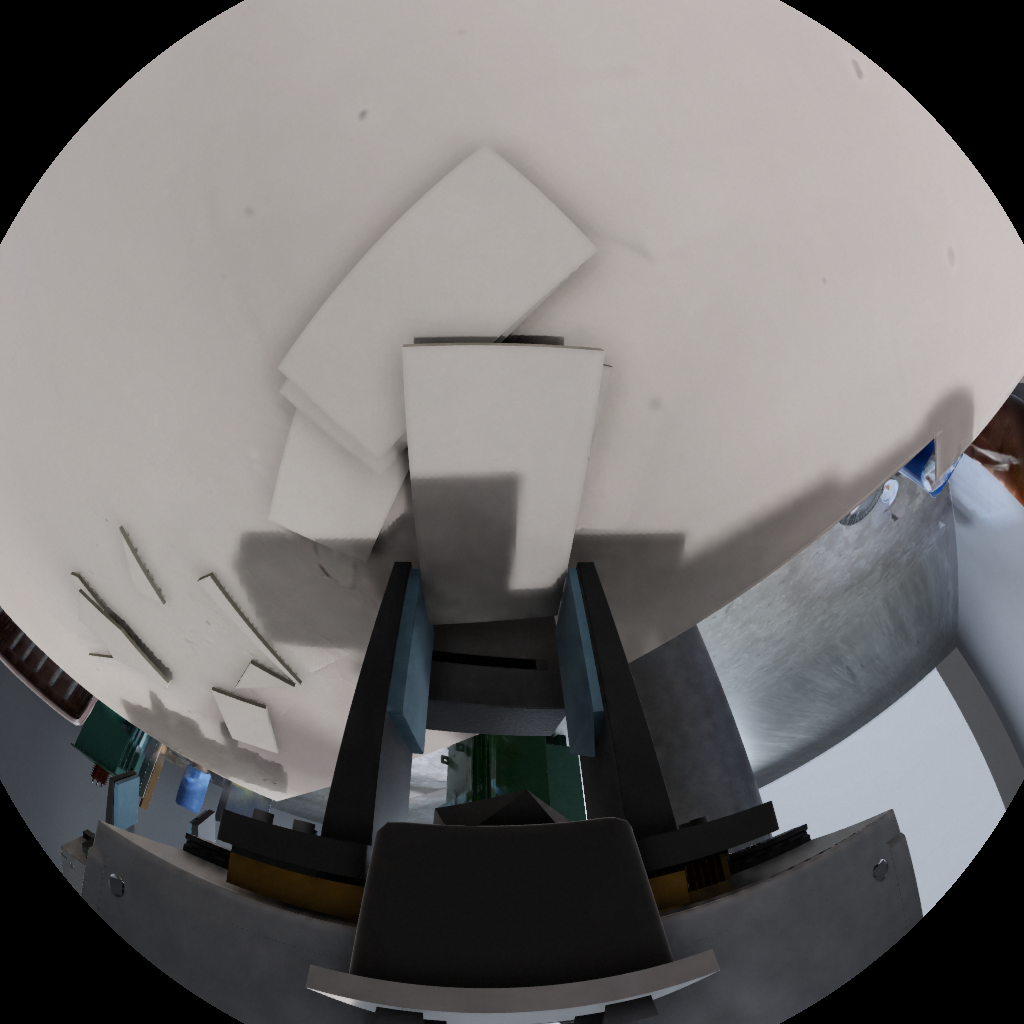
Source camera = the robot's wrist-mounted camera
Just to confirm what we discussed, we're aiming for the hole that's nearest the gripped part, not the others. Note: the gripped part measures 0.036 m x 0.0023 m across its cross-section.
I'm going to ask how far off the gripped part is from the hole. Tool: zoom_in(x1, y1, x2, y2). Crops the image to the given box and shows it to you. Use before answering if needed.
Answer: zoom_in(260, 320, 690, 750)
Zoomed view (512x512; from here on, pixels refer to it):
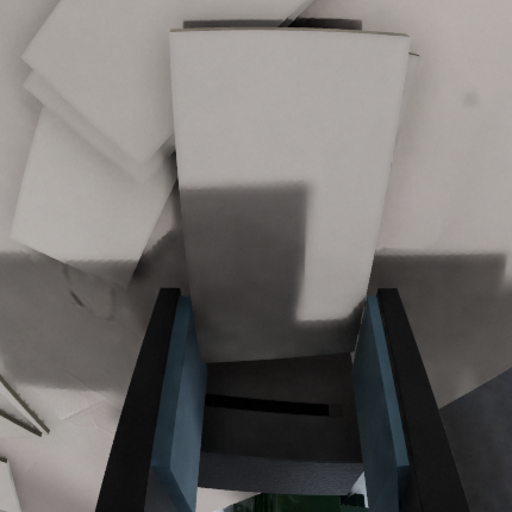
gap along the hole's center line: 15.5 mm

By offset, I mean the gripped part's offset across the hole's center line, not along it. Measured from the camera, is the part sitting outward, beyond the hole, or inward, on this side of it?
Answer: Outward
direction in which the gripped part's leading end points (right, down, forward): [-0.06, 0.81, 0.58]
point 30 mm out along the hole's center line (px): [275, 323]
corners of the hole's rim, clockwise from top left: [181, 390], [328, 404], [329, 416], [179, 402]
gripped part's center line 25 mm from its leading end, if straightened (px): [299, 273]

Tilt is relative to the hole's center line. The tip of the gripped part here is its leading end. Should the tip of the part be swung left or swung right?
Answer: It should be swung left.

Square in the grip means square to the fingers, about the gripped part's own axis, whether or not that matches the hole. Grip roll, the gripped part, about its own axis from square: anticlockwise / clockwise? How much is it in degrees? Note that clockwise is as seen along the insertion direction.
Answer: 6° anticlockwise
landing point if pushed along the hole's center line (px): [267, 392]

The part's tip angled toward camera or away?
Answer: away

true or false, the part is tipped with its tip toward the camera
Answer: false
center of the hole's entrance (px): [255, 404]
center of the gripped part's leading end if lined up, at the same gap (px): [264, 367]
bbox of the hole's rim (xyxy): [179, 390, 329, 416]

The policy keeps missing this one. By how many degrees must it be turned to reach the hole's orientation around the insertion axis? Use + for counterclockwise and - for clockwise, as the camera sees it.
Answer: -6°

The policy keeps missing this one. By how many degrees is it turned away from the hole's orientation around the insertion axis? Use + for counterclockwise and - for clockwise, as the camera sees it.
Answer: 6°
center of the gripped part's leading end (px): [277, 354]
